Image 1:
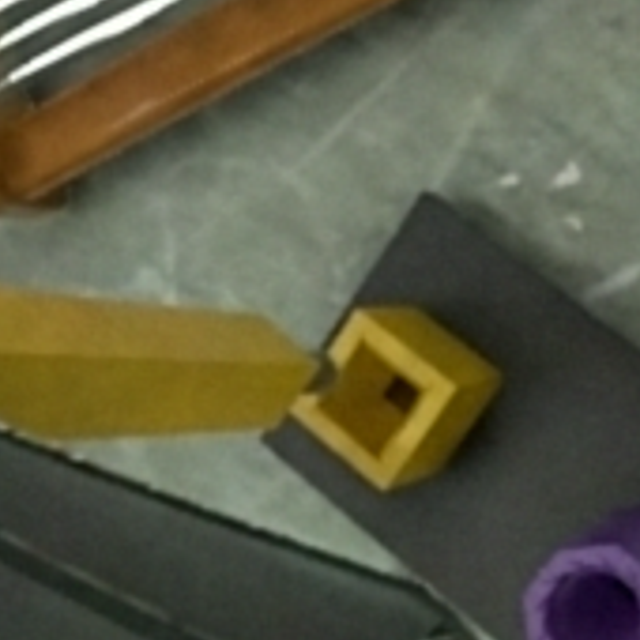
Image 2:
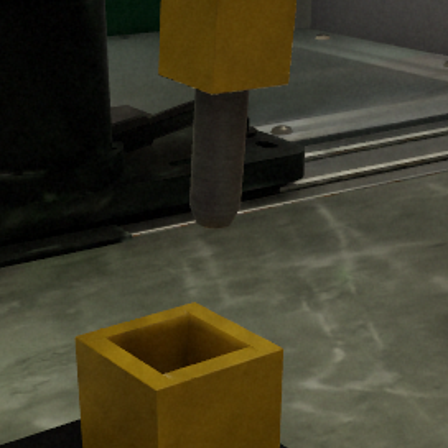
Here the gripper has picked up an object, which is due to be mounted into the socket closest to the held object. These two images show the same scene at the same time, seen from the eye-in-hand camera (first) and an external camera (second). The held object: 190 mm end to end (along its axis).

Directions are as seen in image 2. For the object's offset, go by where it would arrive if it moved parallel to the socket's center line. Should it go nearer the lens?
No

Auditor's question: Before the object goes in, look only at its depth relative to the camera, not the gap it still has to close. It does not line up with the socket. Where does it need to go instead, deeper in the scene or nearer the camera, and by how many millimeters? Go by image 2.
Deeper in the scene, 2 mm

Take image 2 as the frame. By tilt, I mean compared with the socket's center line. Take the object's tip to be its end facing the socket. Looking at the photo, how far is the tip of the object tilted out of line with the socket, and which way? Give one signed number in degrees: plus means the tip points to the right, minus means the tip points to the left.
-3°

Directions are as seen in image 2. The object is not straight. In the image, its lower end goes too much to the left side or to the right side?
left

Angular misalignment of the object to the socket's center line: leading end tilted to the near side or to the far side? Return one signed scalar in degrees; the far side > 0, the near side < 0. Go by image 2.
1
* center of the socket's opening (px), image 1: (370, 399)
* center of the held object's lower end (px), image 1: (324, 372)
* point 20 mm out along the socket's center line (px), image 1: (327, 408)
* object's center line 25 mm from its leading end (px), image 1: (260, 371)
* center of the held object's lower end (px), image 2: (213, 223)
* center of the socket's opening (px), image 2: (177, 341)
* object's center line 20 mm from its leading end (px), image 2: (221, 94)
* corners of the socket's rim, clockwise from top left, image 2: (109, 338), (189, 314), (246, 345), (163, 372)
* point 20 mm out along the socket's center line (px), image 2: (174, 229)
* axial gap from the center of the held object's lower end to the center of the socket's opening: 22 mm
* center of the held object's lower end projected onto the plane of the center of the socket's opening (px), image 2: (213, 347)
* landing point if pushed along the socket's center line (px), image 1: (371, 366)
